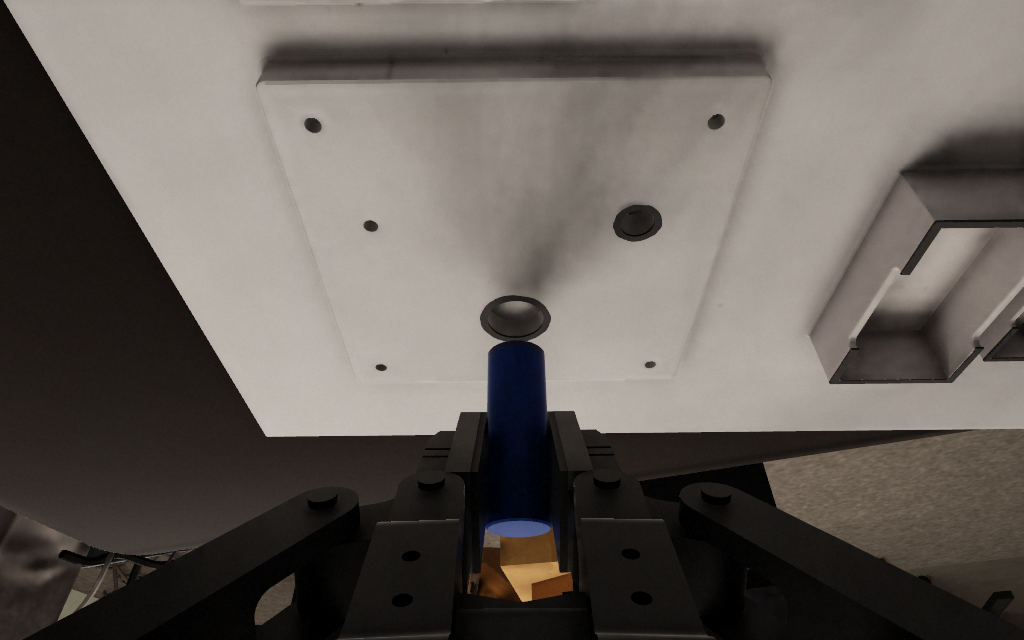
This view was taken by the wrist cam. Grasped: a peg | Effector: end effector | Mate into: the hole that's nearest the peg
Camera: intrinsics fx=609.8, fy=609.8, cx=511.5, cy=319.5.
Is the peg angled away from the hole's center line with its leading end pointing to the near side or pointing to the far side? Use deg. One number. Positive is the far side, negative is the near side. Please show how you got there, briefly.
If it were straight, the peg would be seen about 52° from end-on
It's seen about 60° from end-on
Its rear end leans 60 - 52 = 8° to the far side, so its leading end points to the near side
=> -8

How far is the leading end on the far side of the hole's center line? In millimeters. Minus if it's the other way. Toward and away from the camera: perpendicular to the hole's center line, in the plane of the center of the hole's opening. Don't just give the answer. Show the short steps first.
Leading end at (516, 354), hole at (515, 320)
Gap along the axis ≈ 15.6 mm
Pushed straight in, it lands at (515, 313)
Its miss has a component of 6.7 px to the near side
Scale that way ≈ 2.18 px/mm
Offset = 6.7 / 2.18 = 3.1 mm
=> -3.1

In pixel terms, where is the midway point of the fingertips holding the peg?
(517, 459)

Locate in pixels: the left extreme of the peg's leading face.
(487, 354)

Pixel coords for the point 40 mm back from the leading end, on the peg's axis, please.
(518, 492)

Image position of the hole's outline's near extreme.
(515, 300)

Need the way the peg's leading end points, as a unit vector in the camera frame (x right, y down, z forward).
[-0.01, -0.83, 0.55]

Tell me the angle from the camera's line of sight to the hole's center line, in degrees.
49°

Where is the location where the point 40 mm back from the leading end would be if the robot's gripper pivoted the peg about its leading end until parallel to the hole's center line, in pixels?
(518, 484)
